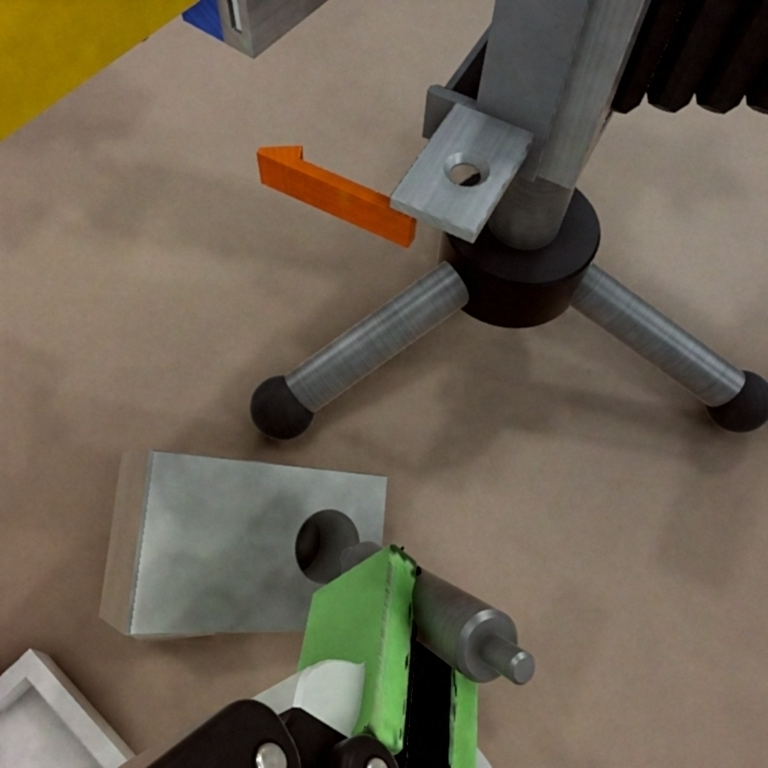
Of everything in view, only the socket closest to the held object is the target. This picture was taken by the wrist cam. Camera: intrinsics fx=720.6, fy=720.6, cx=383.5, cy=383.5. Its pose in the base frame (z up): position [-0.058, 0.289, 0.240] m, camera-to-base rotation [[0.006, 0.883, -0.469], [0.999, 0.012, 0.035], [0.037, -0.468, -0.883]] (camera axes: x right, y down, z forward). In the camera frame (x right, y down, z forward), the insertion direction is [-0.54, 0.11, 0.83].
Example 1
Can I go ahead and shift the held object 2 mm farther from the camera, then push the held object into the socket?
Not yet. That move goes the wrong way. Swing the held object's rear end 10 degrees up in the image and 6 degrees farther from the camera, pivoting on its leading end. Move the held object 2 mm closer to the camera. Then slide it straight in.
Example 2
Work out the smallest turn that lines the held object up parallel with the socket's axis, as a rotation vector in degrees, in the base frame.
[-5, -8, 7]
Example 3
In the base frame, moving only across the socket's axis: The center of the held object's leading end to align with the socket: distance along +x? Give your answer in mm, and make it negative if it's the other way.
-2
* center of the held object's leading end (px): (349, 556)
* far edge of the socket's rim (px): (359, 551)
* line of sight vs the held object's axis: 27 degrees
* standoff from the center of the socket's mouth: 7 mm
